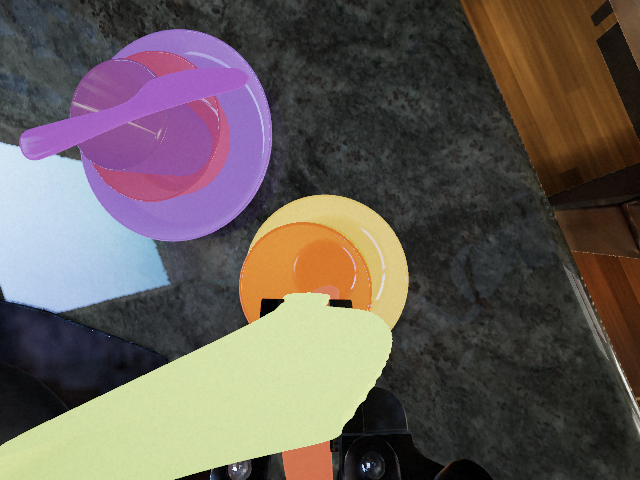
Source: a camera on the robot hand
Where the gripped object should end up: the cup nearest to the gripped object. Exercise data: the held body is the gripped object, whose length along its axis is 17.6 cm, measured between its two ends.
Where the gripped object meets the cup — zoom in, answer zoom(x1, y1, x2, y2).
zoom(190, 150, 420, 380)
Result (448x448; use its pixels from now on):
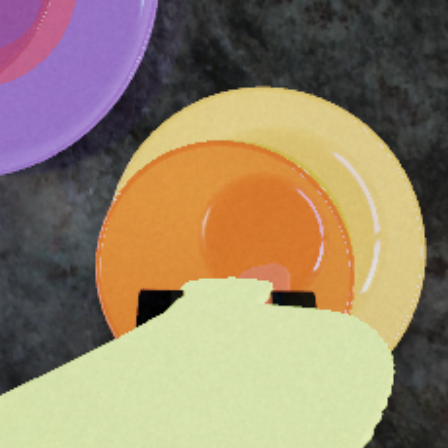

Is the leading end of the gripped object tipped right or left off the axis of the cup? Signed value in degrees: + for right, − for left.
-9.6

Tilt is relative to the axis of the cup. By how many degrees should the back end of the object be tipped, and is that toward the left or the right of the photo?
9.6°, toward the left.

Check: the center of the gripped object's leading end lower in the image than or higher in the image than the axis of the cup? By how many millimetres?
2 mm lower

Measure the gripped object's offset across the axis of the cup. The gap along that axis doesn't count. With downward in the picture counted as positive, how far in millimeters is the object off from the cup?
+2 mm

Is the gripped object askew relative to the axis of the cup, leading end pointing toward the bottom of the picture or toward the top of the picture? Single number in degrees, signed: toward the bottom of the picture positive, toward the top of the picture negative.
8.8

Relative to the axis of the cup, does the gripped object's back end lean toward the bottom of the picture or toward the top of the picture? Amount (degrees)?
8.8° up

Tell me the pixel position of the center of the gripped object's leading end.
(231, 283)

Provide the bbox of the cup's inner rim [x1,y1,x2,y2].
[101, 147, 348, 398]

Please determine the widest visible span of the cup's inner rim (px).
254

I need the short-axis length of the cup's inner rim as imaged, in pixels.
243

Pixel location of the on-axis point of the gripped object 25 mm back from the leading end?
(228, 287)

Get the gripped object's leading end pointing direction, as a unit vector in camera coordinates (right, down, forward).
[-0.01, 0.13, 0.99]

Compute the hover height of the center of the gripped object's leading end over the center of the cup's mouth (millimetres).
7

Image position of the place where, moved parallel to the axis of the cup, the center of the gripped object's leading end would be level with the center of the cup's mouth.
(236, 279)

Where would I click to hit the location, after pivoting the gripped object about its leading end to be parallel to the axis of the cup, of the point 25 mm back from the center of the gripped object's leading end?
(211, 303)
